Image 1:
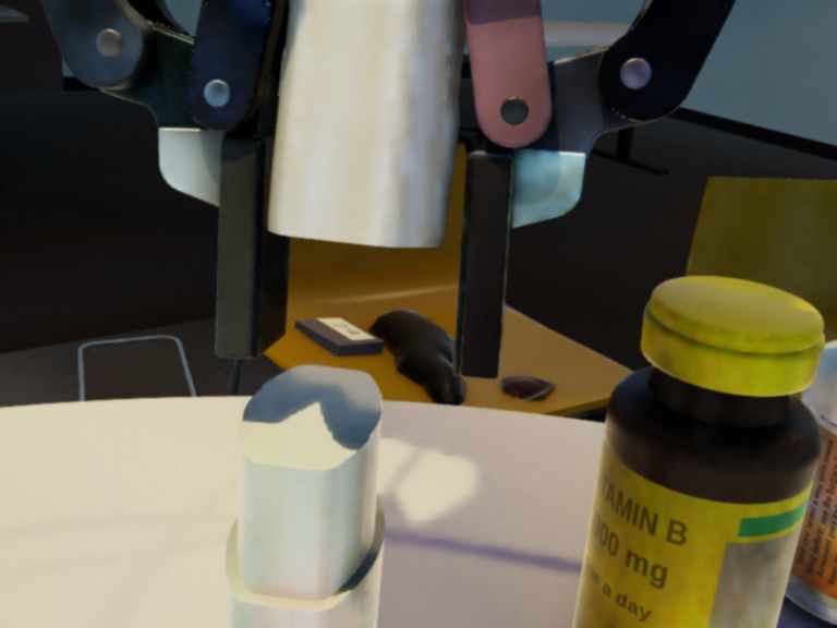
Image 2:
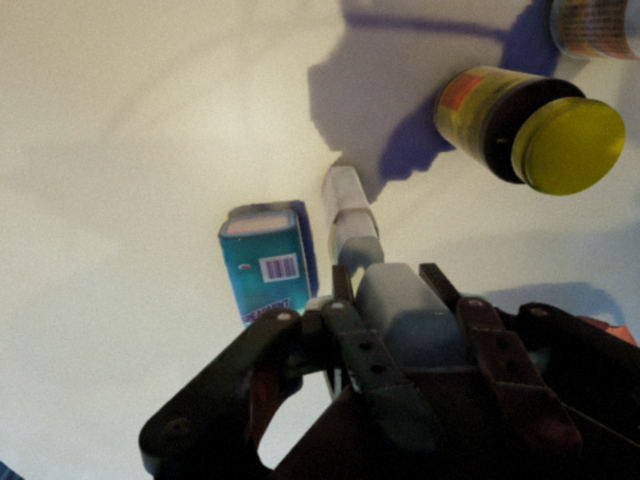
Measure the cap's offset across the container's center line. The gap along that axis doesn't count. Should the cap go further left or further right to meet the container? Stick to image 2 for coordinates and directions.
left
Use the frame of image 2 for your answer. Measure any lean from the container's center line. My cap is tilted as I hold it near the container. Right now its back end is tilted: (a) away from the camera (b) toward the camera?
b
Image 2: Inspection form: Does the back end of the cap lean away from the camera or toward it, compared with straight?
The back end leans 15° toward the camera.
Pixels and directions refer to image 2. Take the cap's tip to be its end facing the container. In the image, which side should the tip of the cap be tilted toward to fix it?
Right
